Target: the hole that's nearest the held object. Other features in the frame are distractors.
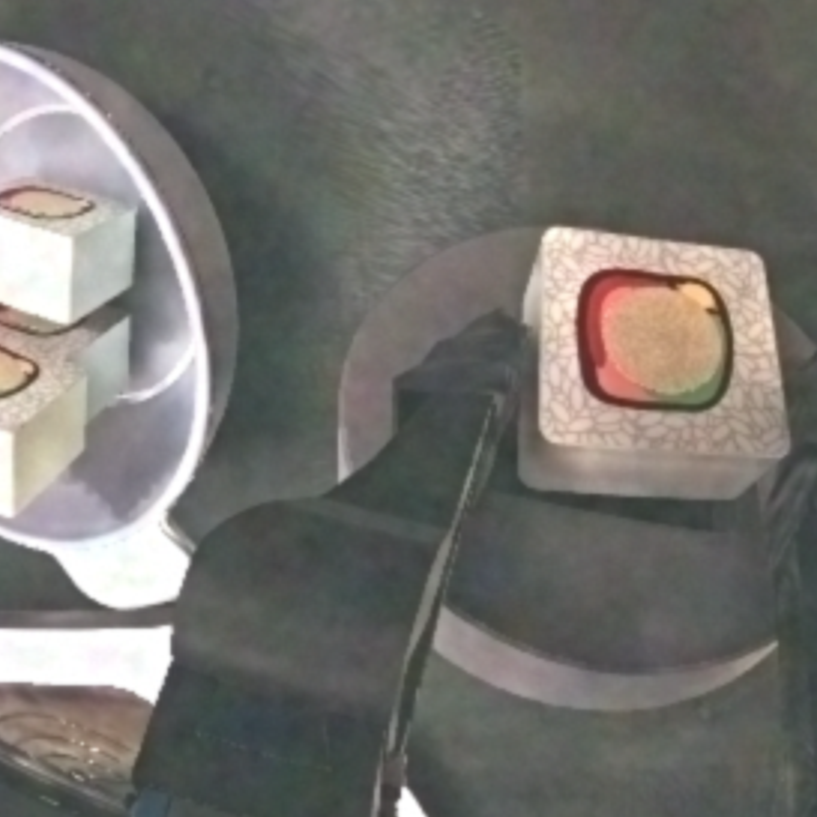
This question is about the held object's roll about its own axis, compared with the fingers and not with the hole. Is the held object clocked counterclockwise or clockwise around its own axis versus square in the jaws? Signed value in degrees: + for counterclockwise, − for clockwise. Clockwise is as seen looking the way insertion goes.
9

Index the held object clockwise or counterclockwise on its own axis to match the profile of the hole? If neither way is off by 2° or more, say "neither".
Clockwise

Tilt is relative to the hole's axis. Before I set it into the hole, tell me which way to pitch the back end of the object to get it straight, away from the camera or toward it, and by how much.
Away from the camera by 11°

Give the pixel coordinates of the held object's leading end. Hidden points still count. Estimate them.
(628, 395)

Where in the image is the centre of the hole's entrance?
(619, 413)

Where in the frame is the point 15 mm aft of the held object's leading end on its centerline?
(652, 356)

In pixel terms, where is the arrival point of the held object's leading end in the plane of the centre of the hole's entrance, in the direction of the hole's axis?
(620, 413)

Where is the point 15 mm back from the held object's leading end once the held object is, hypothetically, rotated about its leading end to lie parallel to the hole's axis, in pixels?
(652, 341)
